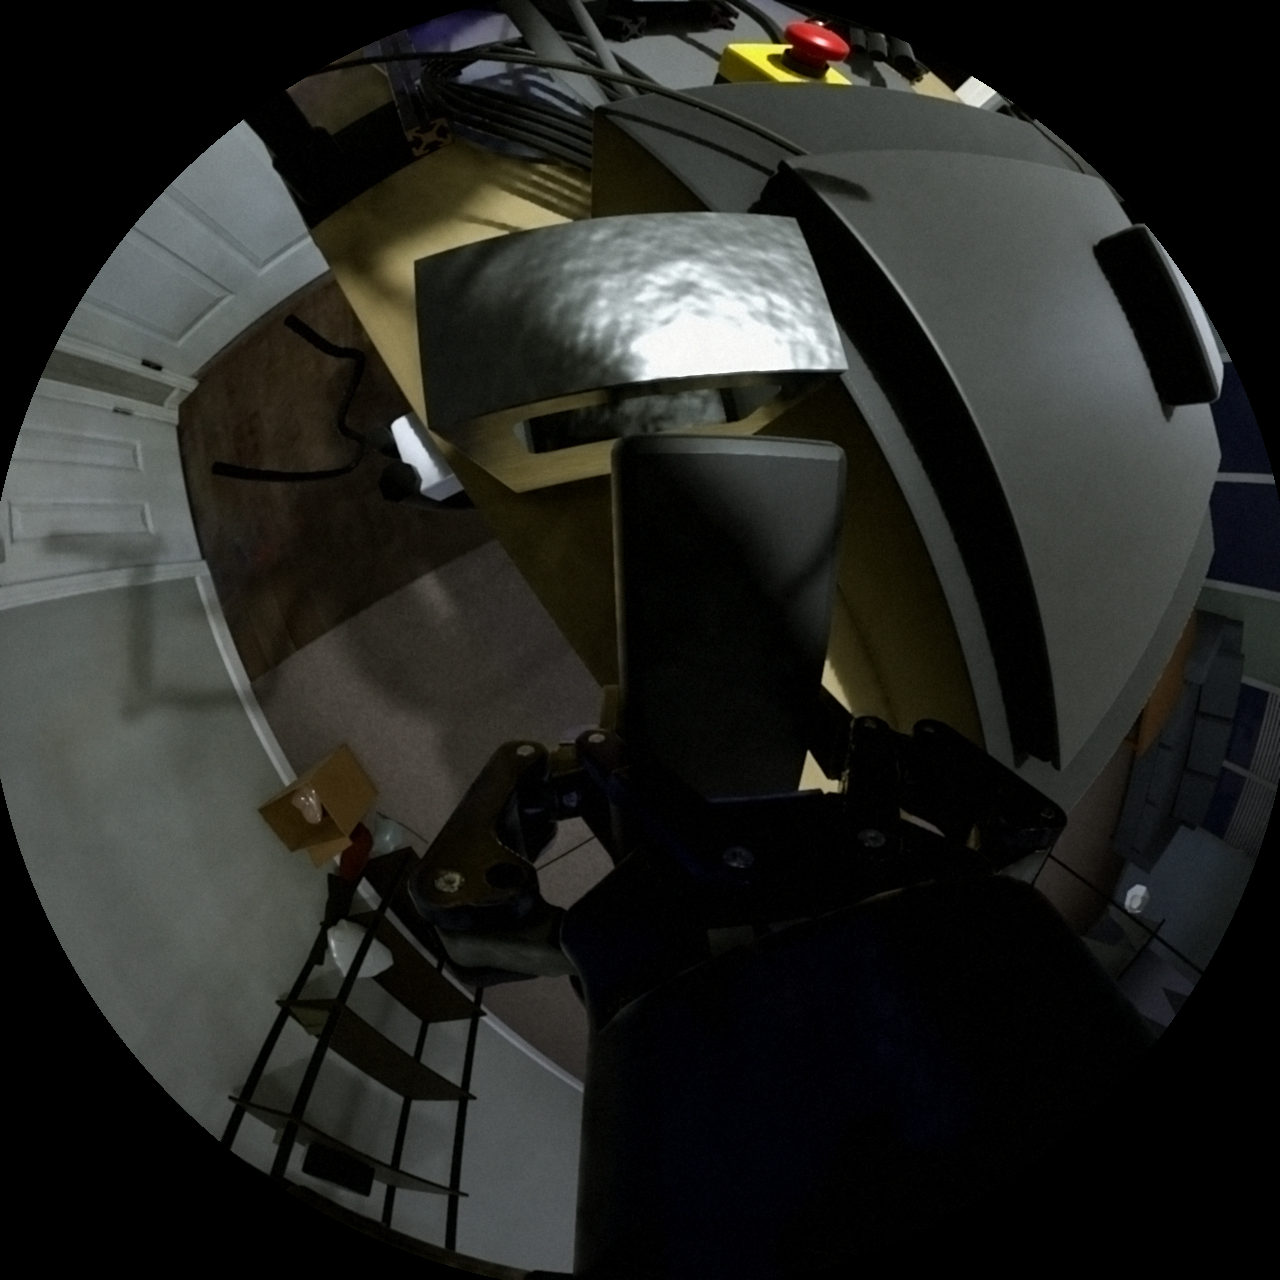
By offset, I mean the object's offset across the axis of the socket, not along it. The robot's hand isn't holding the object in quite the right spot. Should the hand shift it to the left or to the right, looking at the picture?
It should shift it to the left.
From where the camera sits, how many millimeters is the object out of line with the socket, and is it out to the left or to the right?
21.0 mm, to the right
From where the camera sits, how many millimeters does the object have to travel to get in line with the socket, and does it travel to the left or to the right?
21.0 mm, to the left
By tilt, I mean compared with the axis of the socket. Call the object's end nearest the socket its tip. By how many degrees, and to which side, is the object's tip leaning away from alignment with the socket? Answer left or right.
11 degrees, right
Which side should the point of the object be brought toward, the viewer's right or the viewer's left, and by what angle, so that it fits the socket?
The viewer's left, 11°
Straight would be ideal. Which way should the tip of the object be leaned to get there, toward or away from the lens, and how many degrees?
Away from the lens, 10°
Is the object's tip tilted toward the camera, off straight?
Yes.
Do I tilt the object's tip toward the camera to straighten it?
No.
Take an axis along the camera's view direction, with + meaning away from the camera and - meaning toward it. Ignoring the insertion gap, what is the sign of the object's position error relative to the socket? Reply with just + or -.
+
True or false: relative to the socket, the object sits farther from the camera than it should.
True
